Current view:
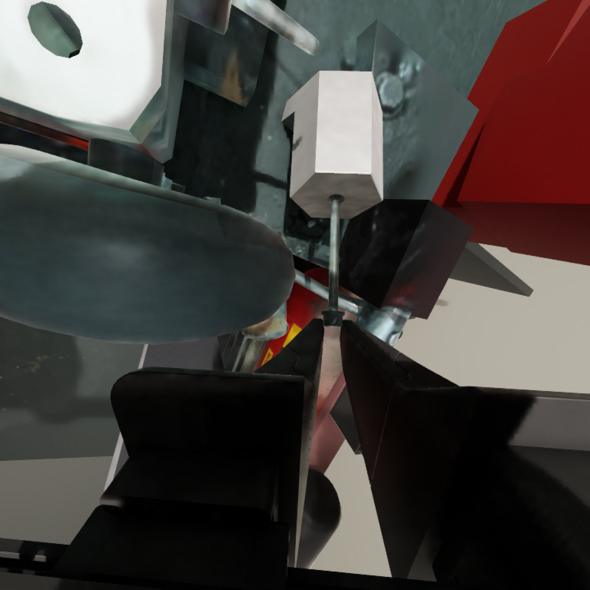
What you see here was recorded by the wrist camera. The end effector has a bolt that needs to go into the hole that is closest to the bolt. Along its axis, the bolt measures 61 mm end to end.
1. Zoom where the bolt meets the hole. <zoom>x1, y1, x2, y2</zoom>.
<zoom>270, 160, 370, 260</zoom>
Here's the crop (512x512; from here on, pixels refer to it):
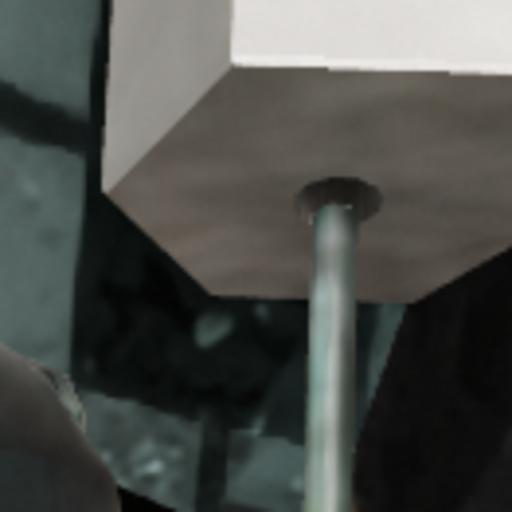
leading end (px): (334,213)
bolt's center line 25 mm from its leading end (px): (329,461)
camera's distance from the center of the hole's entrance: 12.6 cm
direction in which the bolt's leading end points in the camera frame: [0.05, -0.98, 0.19]
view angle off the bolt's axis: 57°
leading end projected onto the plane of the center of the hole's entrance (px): (335,201)
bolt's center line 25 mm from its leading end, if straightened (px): (327,465)

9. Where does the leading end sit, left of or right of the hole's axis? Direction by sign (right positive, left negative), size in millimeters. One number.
-0.2

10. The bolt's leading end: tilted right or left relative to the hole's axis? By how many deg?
0°

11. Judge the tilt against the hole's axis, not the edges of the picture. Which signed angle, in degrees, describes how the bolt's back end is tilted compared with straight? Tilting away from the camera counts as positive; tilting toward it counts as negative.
-2°

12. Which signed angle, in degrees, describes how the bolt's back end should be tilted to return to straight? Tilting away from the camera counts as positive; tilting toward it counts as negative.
+2°

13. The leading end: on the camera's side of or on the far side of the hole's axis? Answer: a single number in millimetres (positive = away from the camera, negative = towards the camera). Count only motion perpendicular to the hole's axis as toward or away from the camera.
-0.2

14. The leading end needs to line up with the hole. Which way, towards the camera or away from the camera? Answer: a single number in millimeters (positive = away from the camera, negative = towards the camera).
0.2
